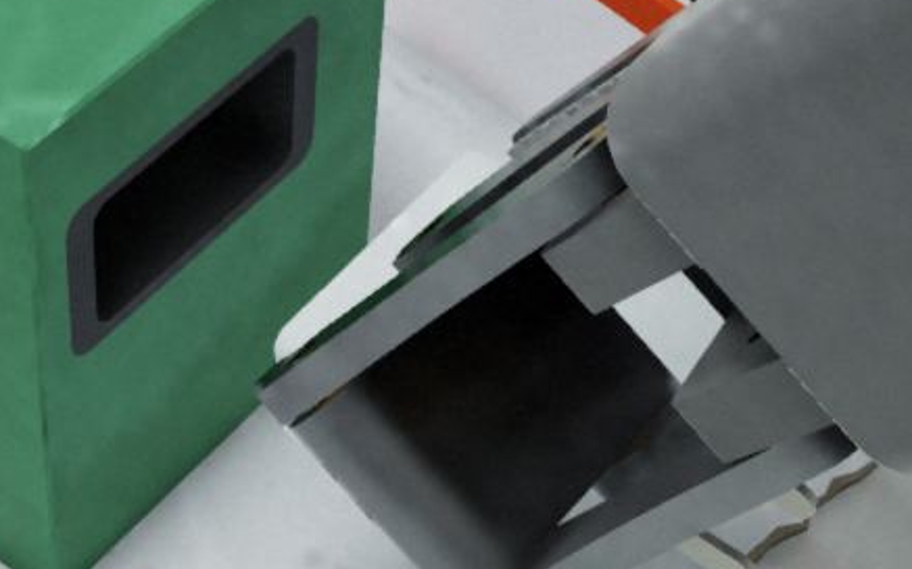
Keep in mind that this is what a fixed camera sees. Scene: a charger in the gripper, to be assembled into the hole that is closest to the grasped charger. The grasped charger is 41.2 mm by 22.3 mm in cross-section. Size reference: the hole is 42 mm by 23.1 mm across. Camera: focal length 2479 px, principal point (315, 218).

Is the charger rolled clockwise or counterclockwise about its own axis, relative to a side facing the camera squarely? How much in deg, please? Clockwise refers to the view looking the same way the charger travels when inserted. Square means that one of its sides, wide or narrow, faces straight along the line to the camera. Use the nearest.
30 degrees clockwise
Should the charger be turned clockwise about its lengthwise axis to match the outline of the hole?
yes
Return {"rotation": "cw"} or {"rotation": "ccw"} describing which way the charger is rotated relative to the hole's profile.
{"rotation": "ccw"}
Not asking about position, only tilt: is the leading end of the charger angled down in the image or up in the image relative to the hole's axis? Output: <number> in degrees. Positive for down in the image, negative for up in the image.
-1
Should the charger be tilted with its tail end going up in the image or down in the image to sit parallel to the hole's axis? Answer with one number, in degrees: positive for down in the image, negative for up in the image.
-1
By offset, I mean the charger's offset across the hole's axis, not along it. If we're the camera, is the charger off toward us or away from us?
away from us
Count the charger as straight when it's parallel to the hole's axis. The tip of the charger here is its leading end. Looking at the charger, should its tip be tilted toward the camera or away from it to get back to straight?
toward
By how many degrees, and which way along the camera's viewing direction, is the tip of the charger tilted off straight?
3° away from the camera
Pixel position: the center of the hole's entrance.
(197, 184)
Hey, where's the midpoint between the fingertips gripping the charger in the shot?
(464, 311)
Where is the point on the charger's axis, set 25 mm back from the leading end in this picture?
(529, 383)
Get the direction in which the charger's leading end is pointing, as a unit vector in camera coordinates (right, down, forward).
[-0.76, -0.47, 0.44]
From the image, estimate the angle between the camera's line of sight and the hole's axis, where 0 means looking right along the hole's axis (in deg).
64
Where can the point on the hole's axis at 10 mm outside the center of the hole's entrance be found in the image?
(255, 218)
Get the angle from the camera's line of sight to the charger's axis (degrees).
66
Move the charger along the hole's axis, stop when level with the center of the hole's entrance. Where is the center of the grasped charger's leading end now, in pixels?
(203, 184)
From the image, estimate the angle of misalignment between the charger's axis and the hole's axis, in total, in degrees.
3
